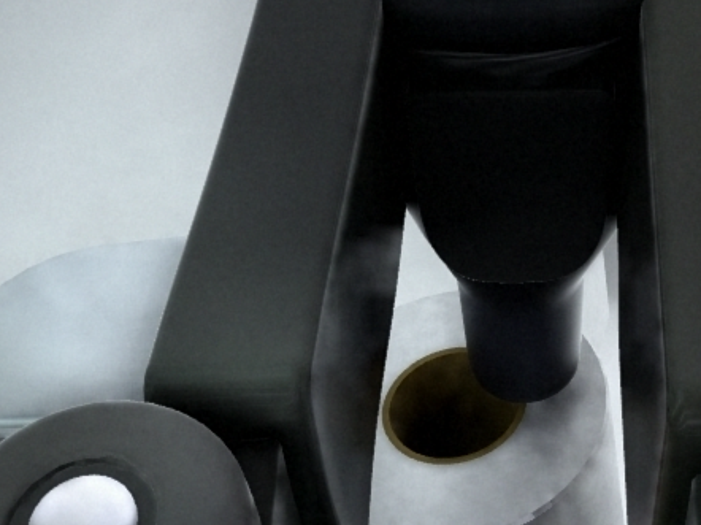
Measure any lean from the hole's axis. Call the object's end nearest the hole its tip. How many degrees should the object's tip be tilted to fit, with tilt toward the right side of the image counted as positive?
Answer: 4°

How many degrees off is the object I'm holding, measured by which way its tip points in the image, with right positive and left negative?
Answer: -4°

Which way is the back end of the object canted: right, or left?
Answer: It's canted right.

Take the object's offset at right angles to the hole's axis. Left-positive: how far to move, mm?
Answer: 8 mm

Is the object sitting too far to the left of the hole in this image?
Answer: No

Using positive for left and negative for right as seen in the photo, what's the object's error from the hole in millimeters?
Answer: -8 mm

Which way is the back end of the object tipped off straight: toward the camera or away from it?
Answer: The back end is tipped toward the camera.

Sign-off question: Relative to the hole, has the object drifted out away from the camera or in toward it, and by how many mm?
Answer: Out away from the camera, 1 mm

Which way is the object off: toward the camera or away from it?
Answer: Away from the camera, 1 mm.
